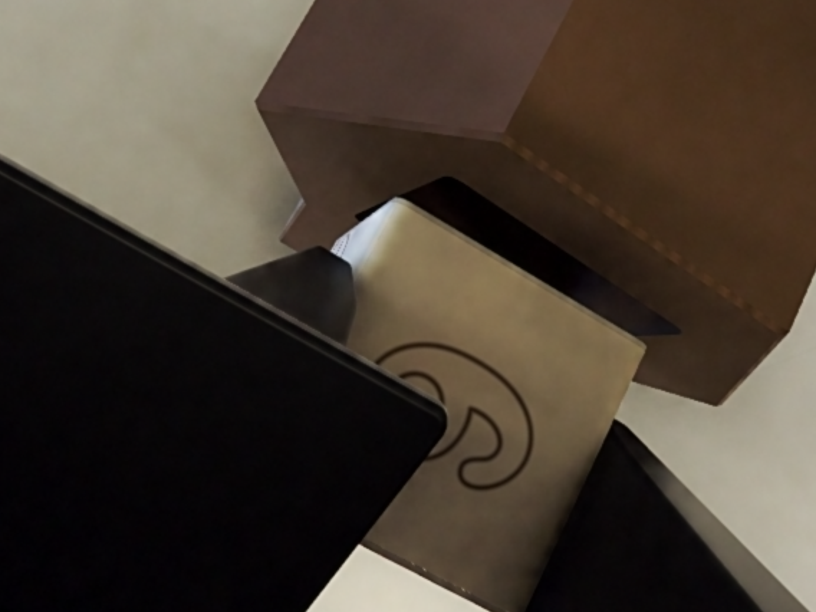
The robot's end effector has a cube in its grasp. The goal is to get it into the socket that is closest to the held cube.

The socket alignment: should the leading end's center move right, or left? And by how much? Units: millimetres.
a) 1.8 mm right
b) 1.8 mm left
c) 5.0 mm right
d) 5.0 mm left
a
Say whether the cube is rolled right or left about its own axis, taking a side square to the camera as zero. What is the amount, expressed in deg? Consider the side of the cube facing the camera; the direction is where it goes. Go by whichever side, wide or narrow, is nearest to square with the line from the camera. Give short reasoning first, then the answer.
Across its leading end, its midline runs from [362, 220] to [588, 352]
Square to the camera, that would run from [358, 227] to [599, 349]
So it's rolled about 14° right
So: Right, 14°
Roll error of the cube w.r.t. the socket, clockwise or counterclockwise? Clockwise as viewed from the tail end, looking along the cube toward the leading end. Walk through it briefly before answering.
Across its leading end, its midline runs from [362, 220] to [588, 352]
Matched to the socket, that would run from [366, 218] to [582, 353]
So it's rolled about 6° counterclockwise
So: Counterclockwise
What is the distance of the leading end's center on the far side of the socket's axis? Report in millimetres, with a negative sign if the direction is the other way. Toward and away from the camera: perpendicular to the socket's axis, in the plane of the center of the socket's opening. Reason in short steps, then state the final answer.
Leading end at [478, 288], socket at [505, 270]
Gap along the axis ≈ 5.7 mm
Pushed straight in, it lands at [500, 244]
Its miss has a component of 20.8 px toward the camera
Scale that way ≈ 2.59 px/mm
Offset = 20.8 / 2.59 = 8.0 mm
So: -8.0
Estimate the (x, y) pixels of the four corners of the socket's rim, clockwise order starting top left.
[350, 216], [449, 173], [689, 334], [545, 339]
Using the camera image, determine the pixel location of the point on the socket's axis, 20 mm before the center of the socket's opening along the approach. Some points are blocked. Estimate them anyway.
[430, 419]
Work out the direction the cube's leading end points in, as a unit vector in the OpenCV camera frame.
[0.45, -0.87, 0.20]
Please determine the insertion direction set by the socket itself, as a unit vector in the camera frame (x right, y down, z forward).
[0.45, -0.86, 0.22]
